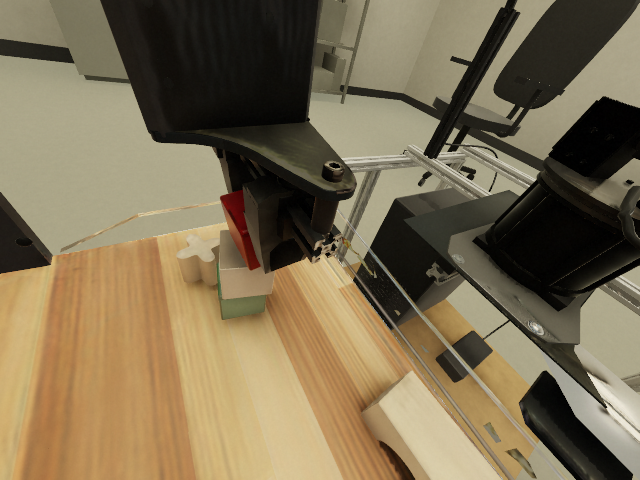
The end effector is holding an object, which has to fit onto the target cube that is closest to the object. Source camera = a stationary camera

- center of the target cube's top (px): (247, 246)
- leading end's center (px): (265, 242)
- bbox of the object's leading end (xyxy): [230, 218, 302, 273]
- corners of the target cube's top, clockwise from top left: (219, 229), (269, 227), (277, 265), (218, 269)
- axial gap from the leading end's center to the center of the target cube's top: 5.4 mm
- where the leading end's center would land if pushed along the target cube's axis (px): (265, 249)

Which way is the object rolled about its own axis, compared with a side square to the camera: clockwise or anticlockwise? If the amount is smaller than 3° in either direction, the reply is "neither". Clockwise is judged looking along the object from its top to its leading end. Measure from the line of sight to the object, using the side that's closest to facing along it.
anticlockwise

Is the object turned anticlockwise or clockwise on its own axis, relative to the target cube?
anticlockwise

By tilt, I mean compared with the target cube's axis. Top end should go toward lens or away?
away

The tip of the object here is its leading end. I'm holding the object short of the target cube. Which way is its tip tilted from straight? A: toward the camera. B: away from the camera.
B

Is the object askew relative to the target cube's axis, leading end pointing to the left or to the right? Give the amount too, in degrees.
8° right

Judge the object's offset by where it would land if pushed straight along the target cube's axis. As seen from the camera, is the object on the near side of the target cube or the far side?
near

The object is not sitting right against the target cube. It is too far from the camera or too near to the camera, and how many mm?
Too near to the camera, by 1.8 mm.
